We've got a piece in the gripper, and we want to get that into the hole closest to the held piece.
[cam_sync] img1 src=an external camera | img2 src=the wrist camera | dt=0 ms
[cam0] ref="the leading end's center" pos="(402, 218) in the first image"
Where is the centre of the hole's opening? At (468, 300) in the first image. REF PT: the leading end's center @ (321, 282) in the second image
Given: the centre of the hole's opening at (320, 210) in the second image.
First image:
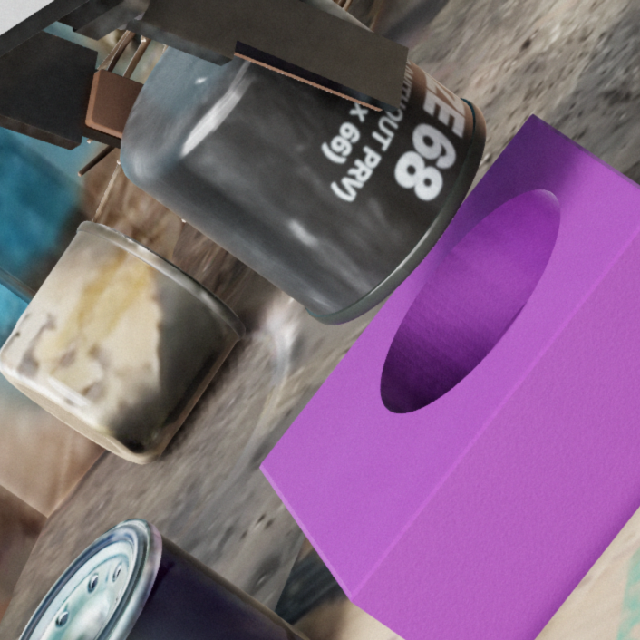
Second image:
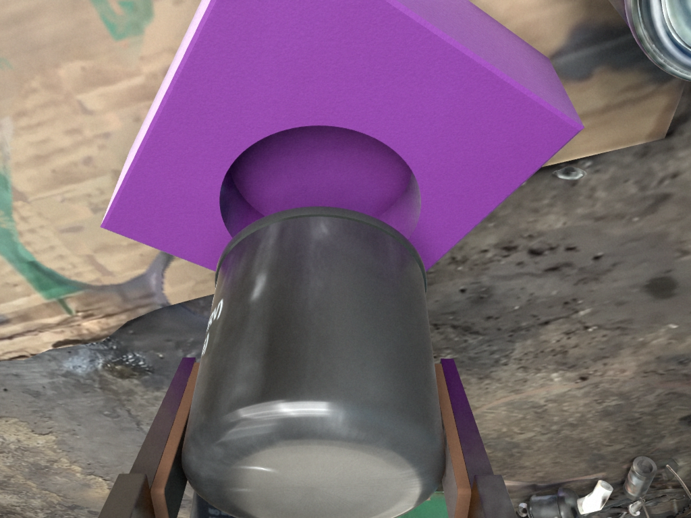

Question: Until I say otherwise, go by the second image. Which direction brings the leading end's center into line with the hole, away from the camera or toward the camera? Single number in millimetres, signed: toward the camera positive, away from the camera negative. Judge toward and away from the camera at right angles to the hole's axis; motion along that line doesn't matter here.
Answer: 7.9

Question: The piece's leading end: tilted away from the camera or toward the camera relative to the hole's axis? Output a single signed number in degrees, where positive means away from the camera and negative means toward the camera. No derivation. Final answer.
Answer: 1

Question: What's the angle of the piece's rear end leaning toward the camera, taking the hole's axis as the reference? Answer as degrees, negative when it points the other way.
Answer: 1
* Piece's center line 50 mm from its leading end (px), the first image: (250, 105)
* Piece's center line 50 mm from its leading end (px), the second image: (316, 419)
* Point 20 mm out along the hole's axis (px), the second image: (320, 251)
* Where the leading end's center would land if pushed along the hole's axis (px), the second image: (322, 227)
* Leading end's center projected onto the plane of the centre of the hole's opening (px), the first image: (479, 276)

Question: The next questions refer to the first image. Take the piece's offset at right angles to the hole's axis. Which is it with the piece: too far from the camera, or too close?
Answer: Too far from the camera, 4.4 mm.

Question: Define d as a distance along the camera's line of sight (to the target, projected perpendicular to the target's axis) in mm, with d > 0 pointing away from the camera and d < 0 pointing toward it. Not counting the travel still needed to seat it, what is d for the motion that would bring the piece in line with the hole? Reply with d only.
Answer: -4.4
